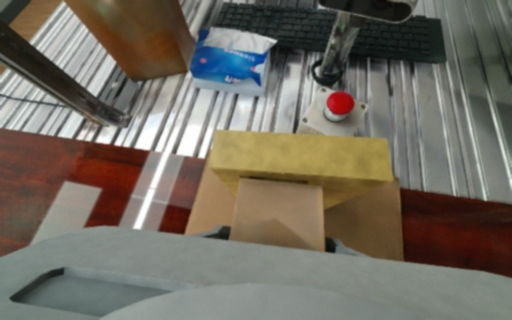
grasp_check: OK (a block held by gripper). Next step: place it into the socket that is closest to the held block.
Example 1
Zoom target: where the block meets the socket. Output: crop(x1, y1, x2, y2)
crop(200, 120, 360, 280)
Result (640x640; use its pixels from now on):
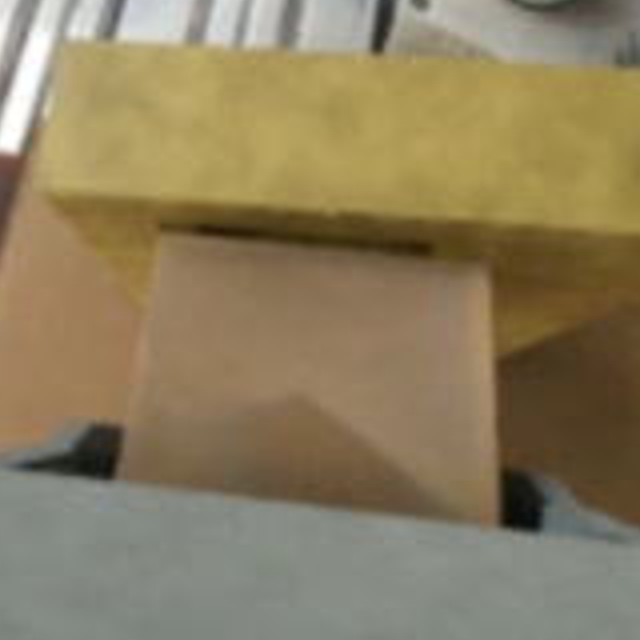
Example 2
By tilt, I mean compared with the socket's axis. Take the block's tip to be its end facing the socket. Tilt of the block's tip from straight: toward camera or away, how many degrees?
Away, 8.0°
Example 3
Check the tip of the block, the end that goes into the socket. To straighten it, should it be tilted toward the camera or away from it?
Toward the camera
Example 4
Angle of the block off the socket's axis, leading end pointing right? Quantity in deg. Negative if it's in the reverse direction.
+0.9
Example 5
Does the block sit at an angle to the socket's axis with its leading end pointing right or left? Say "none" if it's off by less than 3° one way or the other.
none
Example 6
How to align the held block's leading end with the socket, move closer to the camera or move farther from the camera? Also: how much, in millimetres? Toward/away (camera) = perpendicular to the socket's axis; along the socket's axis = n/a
Can't tell exactly from this view: probably between 1.0 mm farther and 18.0 mm farther. A closer look or another angle would help.
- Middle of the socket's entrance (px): [314, 271]
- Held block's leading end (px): [314, 299]
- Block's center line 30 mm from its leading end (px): [302, 449]
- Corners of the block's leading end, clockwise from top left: [159, 229], [493, 262], [430, 351], [190, 324]
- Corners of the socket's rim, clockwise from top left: [154, 221], [495, 247], [430, 308], [191, 287]
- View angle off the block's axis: 71.5°
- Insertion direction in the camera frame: [0.10, -0.93, 0.35]
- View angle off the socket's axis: 77.4°
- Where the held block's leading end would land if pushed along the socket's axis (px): [316, 265]
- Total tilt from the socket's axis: 8.0°
